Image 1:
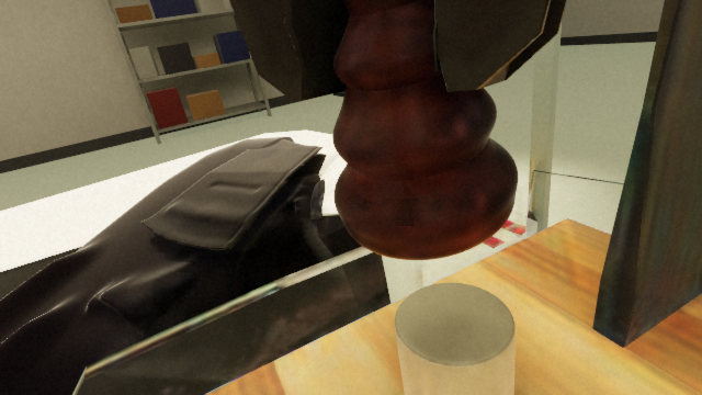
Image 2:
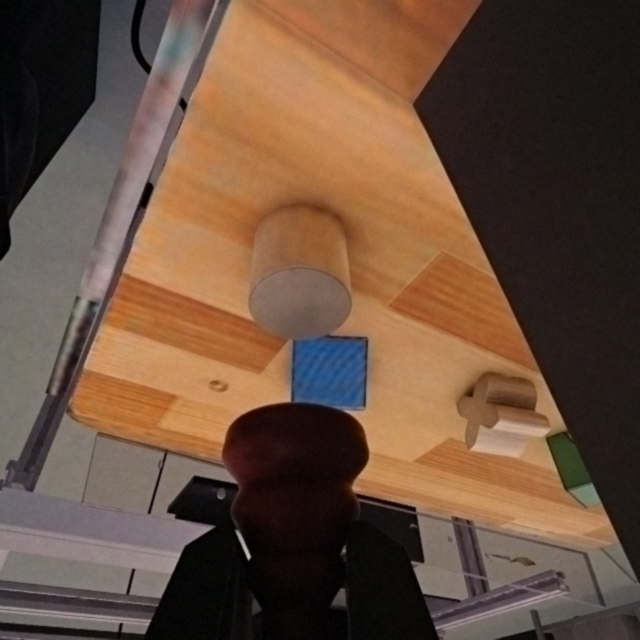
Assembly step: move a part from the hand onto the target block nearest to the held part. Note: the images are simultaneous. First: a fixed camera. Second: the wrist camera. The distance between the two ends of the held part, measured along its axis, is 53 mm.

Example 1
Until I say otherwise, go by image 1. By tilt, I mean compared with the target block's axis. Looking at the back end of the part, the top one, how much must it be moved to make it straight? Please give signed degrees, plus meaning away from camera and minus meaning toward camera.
+8°

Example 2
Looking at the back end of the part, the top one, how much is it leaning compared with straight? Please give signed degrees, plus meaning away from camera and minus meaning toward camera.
-8°

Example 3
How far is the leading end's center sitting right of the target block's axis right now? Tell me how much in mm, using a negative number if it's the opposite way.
-3.8

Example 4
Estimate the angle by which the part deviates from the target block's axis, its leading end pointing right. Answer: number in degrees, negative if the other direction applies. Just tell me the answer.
3

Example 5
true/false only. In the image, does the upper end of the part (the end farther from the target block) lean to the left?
true

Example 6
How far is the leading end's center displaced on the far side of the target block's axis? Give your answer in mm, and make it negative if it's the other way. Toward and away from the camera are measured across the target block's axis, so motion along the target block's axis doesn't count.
-6.0

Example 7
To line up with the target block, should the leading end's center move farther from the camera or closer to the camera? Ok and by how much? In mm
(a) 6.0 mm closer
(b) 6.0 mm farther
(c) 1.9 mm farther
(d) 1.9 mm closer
b
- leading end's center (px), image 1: (426, 213)
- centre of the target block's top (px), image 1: (452, 317)
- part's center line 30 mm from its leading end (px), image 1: (400, 60)
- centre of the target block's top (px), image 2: (300, 307)
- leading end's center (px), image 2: (296, 424)
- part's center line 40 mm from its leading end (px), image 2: (295, 623)
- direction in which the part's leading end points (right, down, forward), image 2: [-0.03, -0.82, 0.57]
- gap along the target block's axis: 32.2 mm
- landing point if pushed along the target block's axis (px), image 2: (296, 325)
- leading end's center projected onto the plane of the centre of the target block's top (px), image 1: (437, 335)

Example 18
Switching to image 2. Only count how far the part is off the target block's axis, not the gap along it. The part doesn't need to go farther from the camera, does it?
No, it doesn't.
